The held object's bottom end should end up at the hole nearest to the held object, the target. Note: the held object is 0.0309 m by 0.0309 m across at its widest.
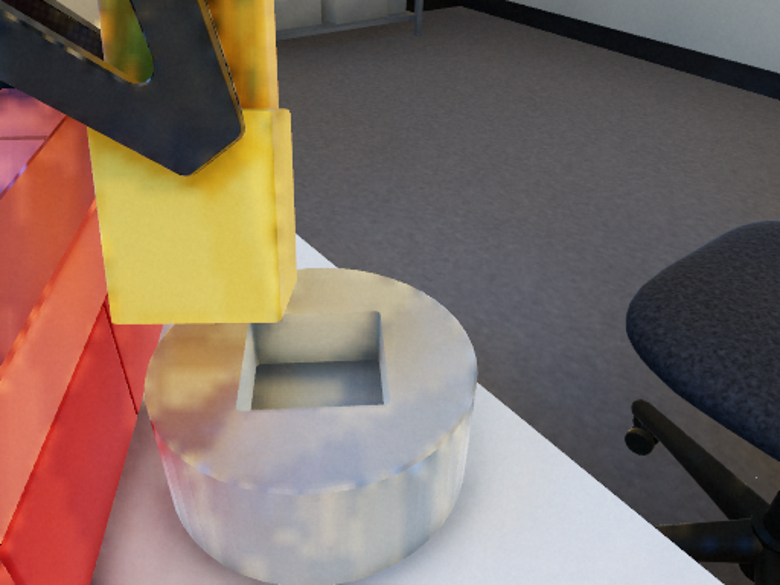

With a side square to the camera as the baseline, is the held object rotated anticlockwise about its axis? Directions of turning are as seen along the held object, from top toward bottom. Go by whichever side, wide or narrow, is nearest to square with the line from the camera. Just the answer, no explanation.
No
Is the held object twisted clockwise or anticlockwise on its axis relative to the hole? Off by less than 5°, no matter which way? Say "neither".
neither
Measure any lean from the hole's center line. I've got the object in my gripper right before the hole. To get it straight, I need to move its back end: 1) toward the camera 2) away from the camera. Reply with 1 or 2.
1
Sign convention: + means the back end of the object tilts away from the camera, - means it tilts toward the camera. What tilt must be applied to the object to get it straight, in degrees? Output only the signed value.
-20
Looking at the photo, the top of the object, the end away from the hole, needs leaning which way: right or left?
left
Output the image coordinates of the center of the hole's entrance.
[314, 356]
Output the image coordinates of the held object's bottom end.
[214, 299]
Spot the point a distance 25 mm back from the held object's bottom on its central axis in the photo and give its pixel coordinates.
[205, 176]
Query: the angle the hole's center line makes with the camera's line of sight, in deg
49°
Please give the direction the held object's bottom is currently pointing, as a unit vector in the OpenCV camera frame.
[0.00, 0.96, 0.28]
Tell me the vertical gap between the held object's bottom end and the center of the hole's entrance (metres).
0.017 m
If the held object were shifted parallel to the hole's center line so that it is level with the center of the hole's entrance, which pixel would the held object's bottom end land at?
[225, 362]
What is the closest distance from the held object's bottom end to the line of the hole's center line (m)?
0.020 m
